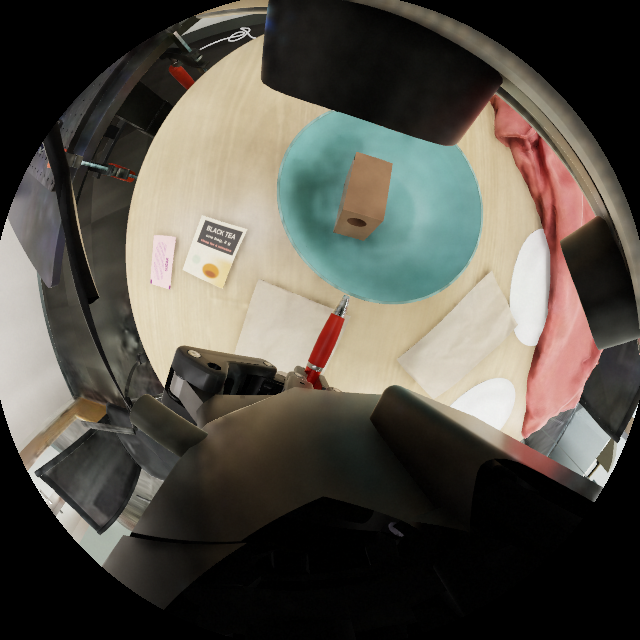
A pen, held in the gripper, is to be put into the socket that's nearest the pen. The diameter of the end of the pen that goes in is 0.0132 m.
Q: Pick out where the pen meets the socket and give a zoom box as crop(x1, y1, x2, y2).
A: crop(270, 190, 450, 370)
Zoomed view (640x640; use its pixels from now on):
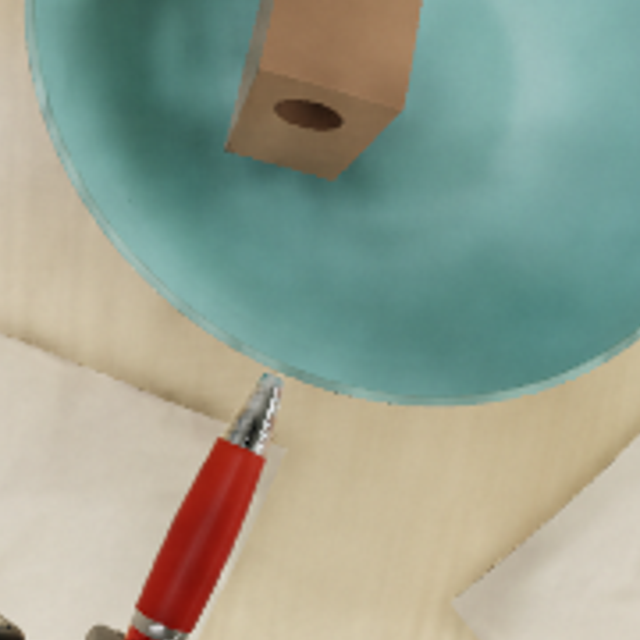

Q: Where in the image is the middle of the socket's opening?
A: (308, 115)

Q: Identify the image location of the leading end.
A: (274, 375)

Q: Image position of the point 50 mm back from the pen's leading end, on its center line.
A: (168, 608)

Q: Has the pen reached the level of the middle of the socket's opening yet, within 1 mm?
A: No

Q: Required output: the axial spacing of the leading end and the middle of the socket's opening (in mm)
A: 55 mm

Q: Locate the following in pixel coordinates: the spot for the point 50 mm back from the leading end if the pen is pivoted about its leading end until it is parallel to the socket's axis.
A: (215, 626)

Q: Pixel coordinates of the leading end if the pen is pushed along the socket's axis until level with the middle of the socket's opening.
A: (331, 114)

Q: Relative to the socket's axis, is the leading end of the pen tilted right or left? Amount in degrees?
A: Right, 11°

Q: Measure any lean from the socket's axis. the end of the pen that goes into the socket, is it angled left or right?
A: right

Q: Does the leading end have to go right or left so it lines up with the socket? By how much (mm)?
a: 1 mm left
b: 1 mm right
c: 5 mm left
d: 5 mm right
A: c

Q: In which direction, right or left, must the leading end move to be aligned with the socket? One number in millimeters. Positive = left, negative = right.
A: 5

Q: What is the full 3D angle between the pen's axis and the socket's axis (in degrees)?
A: 11°
